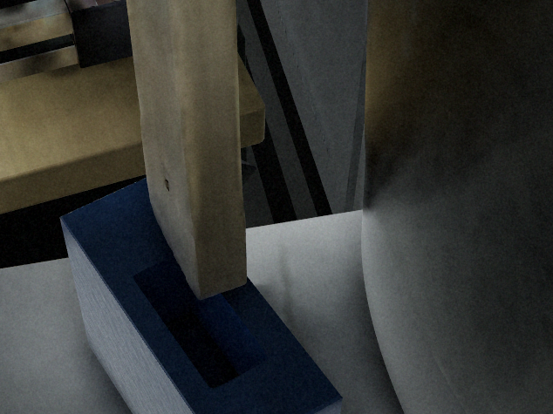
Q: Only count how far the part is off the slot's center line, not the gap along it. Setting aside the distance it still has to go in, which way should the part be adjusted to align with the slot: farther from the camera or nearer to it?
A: Nearer

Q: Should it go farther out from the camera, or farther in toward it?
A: Farther in toward the camera, 11.4 mm.

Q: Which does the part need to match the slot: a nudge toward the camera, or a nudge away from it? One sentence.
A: It needs a nudge toward the camera.

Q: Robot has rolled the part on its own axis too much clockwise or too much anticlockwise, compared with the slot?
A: clockwise
